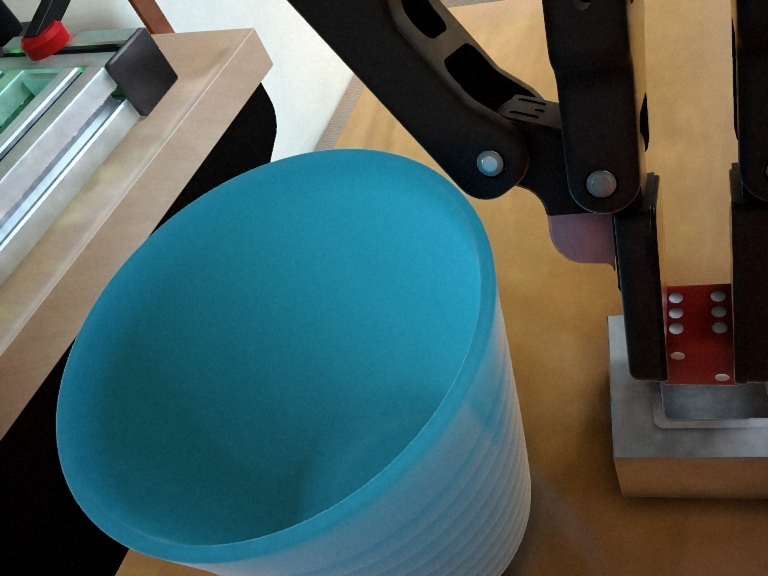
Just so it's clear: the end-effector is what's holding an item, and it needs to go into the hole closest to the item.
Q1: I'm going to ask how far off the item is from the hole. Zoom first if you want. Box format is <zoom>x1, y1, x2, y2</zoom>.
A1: <zoom>578, 260, 768, 450</zoom>
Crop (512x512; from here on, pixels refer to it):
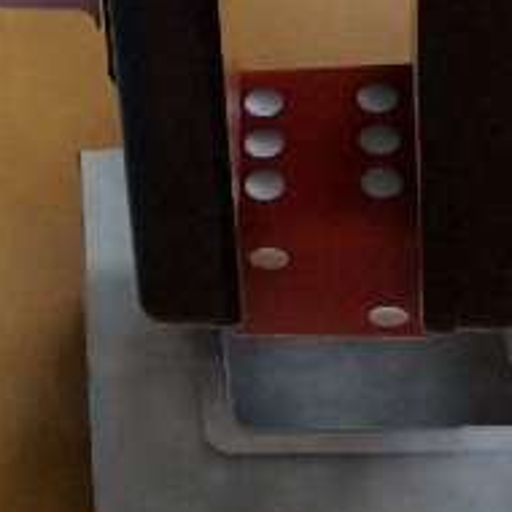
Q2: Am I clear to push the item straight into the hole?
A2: Not yet. Tilt the item's tail end 2° to the right and 3° toward the viewer, pivoting on its bottom. Roll it 5° anticlockwise, as seen from its tail end. Shift the item 2.3 mm to the right. Then guide it straight in.
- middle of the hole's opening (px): (363, 305)
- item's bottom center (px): (331, 259)
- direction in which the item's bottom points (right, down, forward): [0.36, 0.63, 0.69]
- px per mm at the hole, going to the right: 14.1
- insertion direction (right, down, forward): [0.34, 0.59, 0.73]
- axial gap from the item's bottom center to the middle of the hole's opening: 3.5 mm
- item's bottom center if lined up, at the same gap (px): (364, 282)
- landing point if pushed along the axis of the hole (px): (331, 282)
